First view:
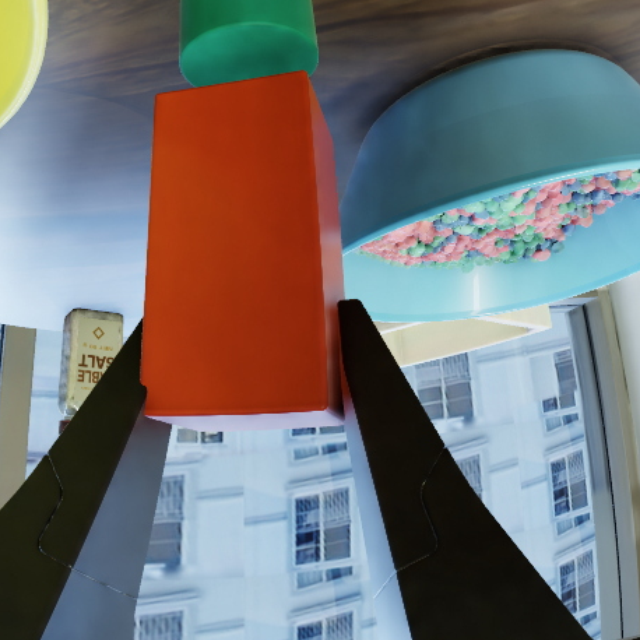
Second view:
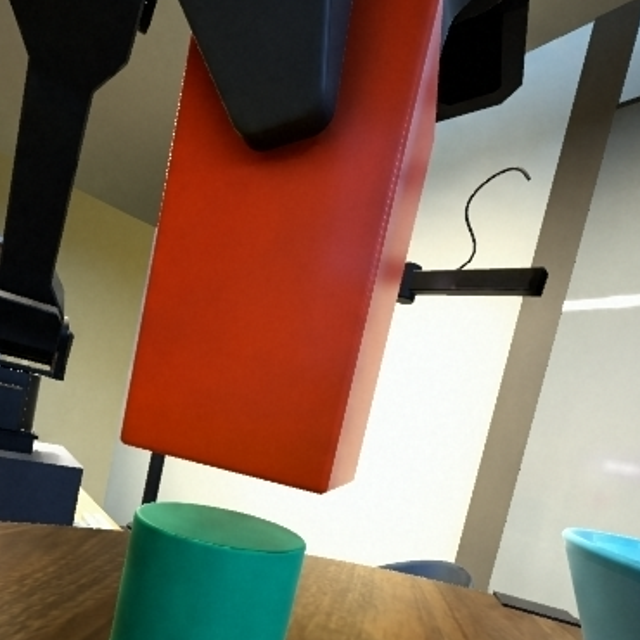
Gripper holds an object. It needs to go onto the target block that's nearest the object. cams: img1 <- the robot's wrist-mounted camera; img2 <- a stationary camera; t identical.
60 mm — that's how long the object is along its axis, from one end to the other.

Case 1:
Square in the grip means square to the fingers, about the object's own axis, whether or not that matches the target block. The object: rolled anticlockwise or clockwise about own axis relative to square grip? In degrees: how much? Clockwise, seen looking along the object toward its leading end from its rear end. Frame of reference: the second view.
Anticlockwise, 10°
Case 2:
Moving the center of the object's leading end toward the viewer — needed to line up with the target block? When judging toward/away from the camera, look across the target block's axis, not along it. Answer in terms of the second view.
No
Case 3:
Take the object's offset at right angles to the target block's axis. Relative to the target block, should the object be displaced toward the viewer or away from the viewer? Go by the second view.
Away from the viewer
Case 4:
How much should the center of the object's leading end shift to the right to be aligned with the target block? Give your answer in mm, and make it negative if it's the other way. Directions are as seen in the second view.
-2
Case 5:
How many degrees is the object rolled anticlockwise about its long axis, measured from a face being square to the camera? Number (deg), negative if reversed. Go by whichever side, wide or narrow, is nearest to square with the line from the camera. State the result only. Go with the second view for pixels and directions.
-17
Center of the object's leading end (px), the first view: [249, 117]
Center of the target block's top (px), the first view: [249, 65]
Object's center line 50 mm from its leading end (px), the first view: [253, 369]
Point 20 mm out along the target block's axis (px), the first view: [252, 153]
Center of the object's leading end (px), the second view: [252, 466]
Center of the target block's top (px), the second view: [224, 523]
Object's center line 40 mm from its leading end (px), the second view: [309, 204]
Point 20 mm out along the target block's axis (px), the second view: [250, 403]
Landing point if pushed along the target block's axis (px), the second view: [238, 529]
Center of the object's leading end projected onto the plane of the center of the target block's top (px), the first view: [247, 74]
